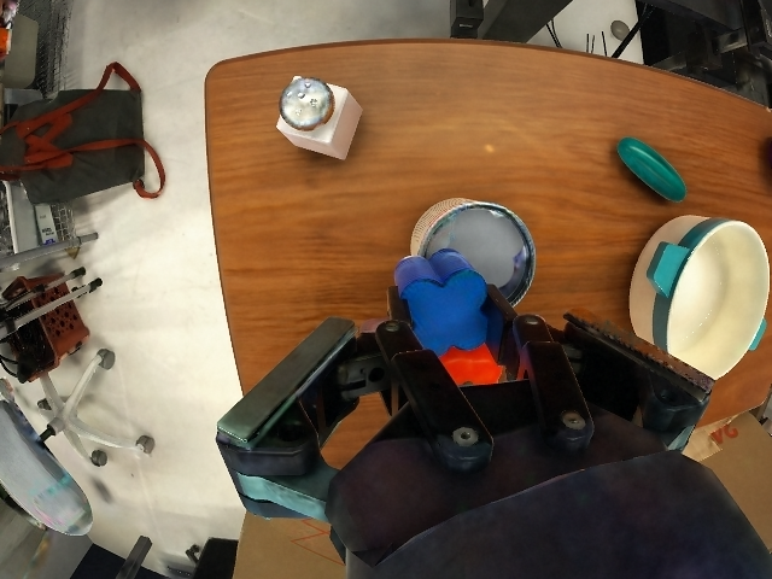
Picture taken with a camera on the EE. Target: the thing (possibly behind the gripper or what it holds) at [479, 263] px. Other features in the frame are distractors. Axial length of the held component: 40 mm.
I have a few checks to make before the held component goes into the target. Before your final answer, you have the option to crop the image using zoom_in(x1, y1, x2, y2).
zoom_in(290, 90, 630, 430)
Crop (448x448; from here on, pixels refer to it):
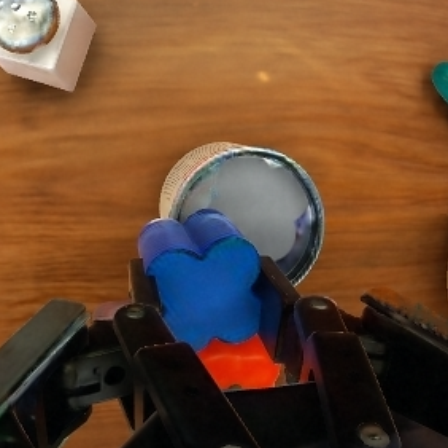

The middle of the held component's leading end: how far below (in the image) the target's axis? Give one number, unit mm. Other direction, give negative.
+11.3

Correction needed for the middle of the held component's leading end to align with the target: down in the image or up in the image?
up

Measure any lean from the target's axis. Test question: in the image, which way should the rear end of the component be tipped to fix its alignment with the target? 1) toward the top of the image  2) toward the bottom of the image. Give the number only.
1
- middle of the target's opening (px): x=249, y=229
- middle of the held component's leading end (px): x=188, y=258
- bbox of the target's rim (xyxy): [177, 156, 317, 298]
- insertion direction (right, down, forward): [0.00, -0.27, 0.96]
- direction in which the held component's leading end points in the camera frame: [-0.04, -0.32, 0.95]
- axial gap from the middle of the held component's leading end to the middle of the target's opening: 2.7 mm
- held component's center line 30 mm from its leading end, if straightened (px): x=200, y=282
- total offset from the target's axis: 26.8 mm
